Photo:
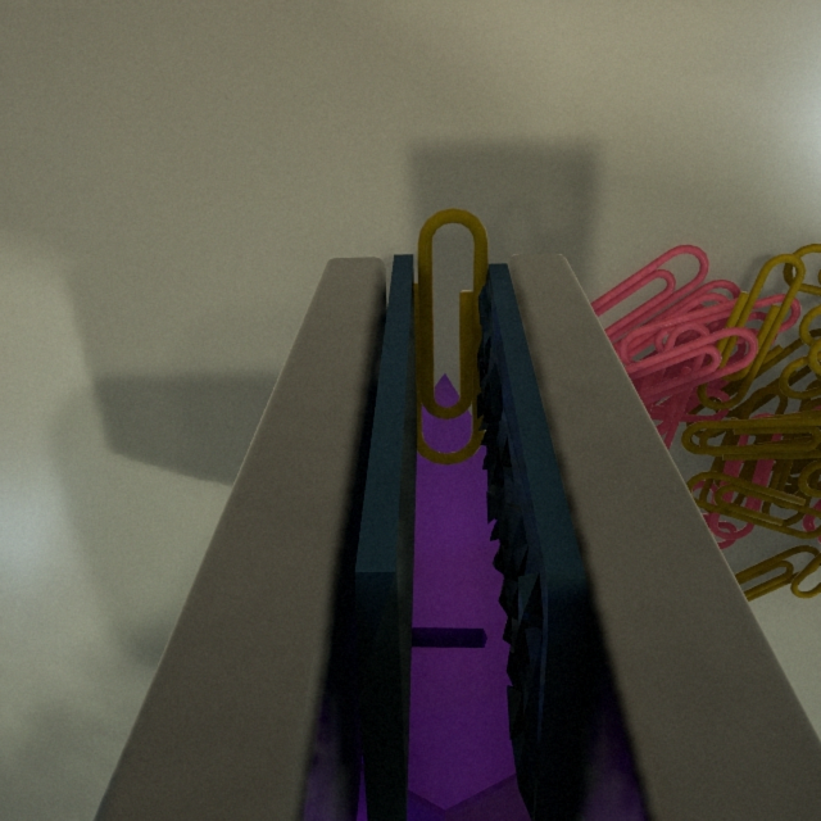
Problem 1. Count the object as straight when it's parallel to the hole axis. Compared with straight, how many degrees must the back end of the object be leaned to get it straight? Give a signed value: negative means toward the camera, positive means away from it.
-6°

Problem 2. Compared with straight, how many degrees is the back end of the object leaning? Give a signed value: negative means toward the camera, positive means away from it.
+6°

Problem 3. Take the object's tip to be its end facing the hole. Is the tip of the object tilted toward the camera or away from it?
toward

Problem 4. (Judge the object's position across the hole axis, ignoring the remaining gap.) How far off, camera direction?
6.9 mm too far from the camera.

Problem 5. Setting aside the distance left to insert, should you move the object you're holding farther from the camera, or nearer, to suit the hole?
Nearer

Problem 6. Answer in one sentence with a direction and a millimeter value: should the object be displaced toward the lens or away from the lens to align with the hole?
It should be displaced 6.9 mm toward the lens.
